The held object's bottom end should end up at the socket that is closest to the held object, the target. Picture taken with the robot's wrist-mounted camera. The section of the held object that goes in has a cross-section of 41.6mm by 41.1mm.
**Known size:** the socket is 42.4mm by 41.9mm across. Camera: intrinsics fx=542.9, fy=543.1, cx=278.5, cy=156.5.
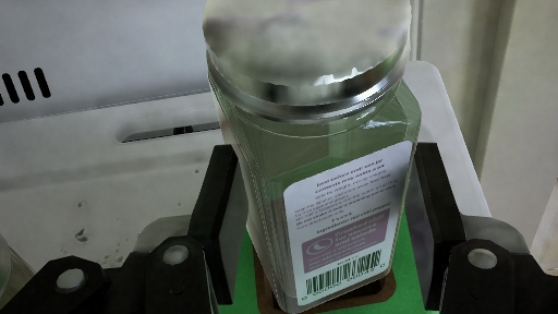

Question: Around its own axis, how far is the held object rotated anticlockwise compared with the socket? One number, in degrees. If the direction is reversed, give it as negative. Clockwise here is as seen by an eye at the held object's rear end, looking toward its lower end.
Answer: 15
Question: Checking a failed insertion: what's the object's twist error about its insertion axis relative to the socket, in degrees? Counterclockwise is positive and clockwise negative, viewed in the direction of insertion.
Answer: 15°
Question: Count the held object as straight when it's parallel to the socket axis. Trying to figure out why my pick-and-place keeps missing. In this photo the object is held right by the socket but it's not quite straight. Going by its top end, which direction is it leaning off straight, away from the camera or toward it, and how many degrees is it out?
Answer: Toward the camera, 5°
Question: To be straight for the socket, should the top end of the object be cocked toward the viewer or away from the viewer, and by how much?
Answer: Away from the viewer, 5°
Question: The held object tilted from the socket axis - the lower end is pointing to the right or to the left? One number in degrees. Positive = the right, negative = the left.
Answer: -4
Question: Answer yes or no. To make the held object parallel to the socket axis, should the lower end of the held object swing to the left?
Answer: No
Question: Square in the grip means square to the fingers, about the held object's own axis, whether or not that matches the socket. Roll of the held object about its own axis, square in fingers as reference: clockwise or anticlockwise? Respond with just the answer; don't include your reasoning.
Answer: Anticlockwise
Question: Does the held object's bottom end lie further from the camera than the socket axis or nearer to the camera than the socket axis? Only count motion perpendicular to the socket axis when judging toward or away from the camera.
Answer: Nearer
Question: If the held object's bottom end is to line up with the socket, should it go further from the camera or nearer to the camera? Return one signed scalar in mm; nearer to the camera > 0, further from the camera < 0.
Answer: -1.9
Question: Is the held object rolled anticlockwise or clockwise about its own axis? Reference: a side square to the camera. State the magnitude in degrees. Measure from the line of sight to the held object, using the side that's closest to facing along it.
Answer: 22° anticlockwise
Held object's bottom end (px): (316, 247)
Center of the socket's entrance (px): (318, 249)
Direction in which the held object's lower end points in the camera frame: [0.08, 0.59, 0.80]
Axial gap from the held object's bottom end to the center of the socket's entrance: 4.7 mm
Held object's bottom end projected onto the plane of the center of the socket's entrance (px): (317, 254)
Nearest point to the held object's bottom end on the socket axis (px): (316, 242)
